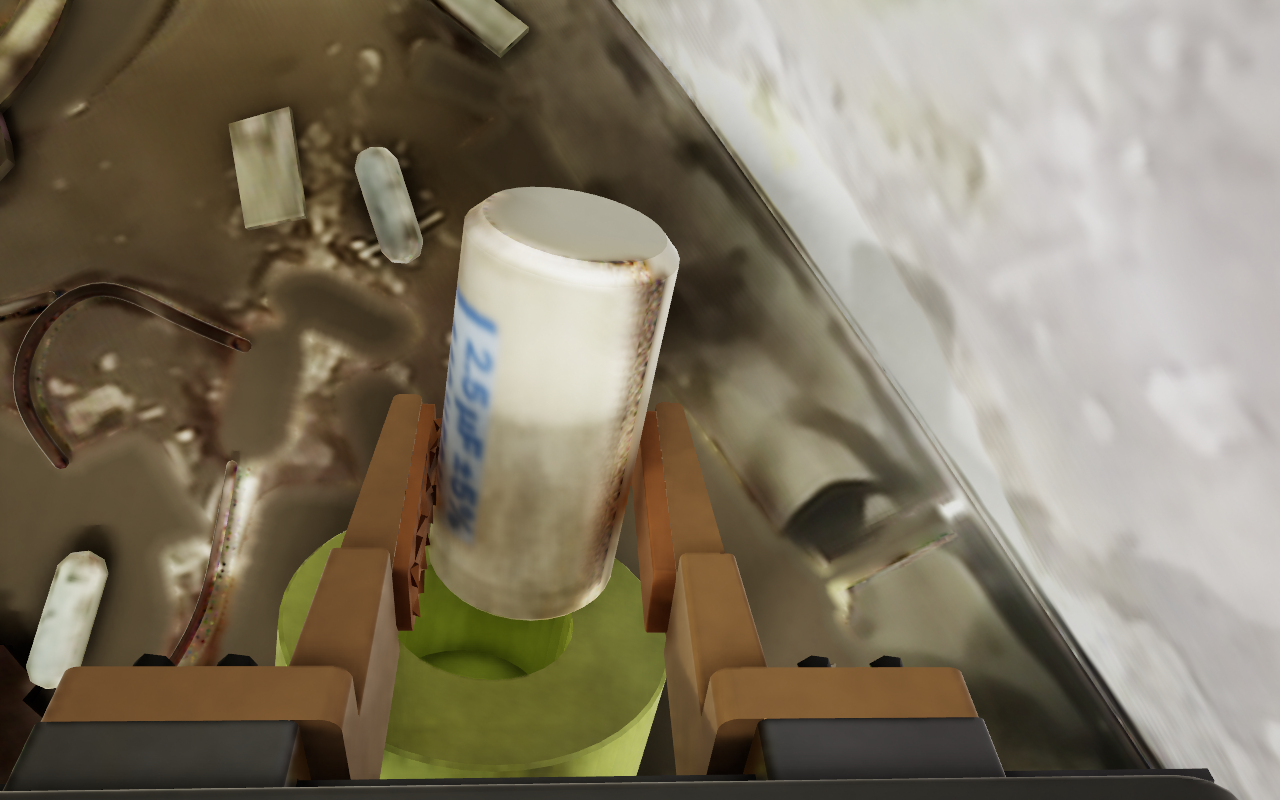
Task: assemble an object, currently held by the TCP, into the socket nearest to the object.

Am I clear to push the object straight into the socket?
Not yet. Swing the object's back end 4 degrees further from the camera, pivoting on its leading end. Move the object 4.4 mm to the left and 5.6 mm further from the camera. Then push it straight in.
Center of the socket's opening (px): [483, 614]
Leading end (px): [520, 558]
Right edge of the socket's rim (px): [573, 629]
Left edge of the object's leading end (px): [428, 542]
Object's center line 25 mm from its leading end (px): [544, 432]
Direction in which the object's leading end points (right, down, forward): [-0.21, 0.84, 0.50]
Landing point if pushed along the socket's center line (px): [504, 639]
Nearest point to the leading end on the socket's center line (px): [498, 533]
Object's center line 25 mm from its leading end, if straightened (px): [547, 426]
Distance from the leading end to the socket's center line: 7.1 mm
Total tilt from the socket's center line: 4 degrees
